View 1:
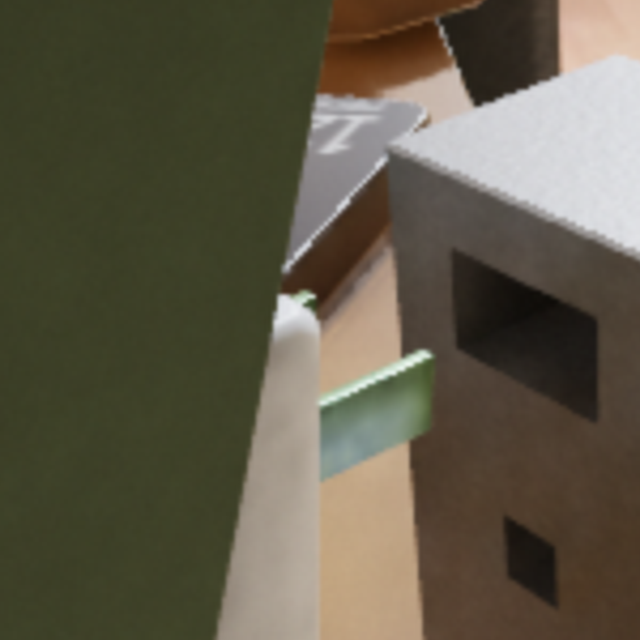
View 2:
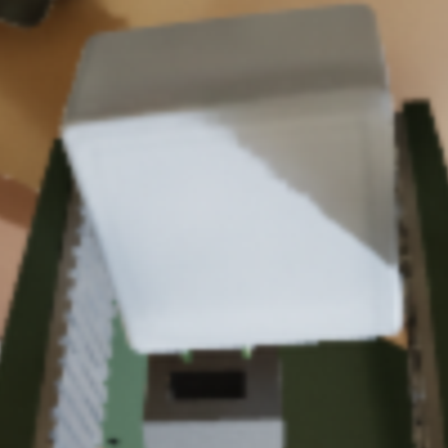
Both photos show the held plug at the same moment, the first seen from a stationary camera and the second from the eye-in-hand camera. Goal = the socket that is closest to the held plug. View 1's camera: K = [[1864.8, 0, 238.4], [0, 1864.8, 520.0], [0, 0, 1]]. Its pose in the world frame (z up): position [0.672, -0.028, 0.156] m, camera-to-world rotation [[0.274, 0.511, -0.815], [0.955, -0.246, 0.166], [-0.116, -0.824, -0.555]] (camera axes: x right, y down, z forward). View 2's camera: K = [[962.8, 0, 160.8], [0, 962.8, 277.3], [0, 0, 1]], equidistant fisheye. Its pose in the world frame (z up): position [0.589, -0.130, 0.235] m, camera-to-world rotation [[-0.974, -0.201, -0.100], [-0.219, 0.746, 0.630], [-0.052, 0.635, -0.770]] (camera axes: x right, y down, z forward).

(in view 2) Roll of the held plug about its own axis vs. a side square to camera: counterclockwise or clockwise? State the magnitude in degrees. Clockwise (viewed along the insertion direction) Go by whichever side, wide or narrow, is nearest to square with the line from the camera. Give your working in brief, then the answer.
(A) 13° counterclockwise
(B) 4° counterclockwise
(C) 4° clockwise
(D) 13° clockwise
Across its leading end, its midline runs from (184, 351) to (250, 347)
Square to the camera, that would run from (185, 357) to (250, 341)
So it's rolled about 13° clockwise
So: D
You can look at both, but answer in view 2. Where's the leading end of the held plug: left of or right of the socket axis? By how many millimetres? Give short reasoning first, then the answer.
Leading end at (217, 349), socket at (206, 385)
Gap along the axis ≈ 12.5 mm
Pushed straight in, it lands at (220, 390)
Its miss has a component of 13.3 px right
Scale that way ≈ 4.5 px/mm
Offset = 13.3 / 4.5 = 3.0 mm
So: 3.0 mm right
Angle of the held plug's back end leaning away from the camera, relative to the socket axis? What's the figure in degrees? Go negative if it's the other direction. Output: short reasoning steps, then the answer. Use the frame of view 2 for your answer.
Leading end at (217, 349)
50 mm back along its center line: (173, 163)
If it were straight, that would be at (203, 148)
The difference has a component of 10.4 px towards the camera
At about 2.95 px/mm, that's 10.4 / 2.95 = 3.5 mm
Its back end leans asin(3.5 / 50) = 4° that way, so its leading end points away from the camera
So: -4
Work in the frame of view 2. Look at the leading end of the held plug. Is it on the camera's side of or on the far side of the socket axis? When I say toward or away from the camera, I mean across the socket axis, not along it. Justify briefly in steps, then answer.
View 2: leading end at (217, 349), socket at (206, 385)
View 1: leading end at (368, 358), socket at (522, 334)
Let g be the gap along the axis, d the offset away from view 2's camera, and s the offset to the right in view 2
s ≈ 2.9 mm
In view 2 it looks 7.4 mm out along the axis: 0.7 g + 0.72 d - 0.01 s = 7.4
In view 1 it looks -3.1 mm across the axis (down is positive): 0.85 d - 0.53 s = -3.1
Solving: g = 12.5 mm, d = -1.8 mm
So: Camera's side
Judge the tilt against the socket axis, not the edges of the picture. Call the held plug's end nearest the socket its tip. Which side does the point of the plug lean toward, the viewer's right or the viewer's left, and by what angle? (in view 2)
The viewer's right, 7°
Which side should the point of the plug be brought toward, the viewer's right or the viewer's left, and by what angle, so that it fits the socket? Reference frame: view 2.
The viewer's left, 7°
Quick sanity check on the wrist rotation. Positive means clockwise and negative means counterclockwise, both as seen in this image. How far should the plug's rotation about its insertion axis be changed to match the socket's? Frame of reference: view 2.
-3°
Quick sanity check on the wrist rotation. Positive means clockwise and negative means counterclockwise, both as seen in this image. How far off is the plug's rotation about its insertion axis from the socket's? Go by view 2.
3°
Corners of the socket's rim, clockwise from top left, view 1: (449, 246), (598, 318), (599, 425), (455, 347)
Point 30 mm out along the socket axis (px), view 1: (198, 481)
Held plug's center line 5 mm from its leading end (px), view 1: (319, 380)
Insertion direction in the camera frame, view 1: [0.83, -0.39, 0.40]
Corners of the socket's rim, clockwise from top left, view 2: (169, 371), (244, 369), (245, 399), (167, 401)
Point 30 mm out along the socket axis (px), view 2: (198, 281)
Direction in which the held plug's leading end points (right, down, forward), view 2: [0.20, 0.71, 0.67]
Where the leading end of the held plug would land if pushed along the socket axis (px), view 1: (496, 302)
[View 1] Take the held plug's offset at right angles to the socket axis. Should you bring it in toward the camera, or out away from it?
In toward the camera
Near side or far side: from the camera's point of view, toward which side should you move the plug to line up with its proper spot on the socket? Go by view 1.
Near side
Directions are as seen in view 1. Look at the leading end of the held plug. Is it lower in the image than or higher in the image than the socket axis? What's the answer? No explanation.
Higher
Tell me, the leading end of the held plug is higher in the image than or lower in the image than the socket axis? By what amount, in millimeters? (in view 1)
3.1 mm higher
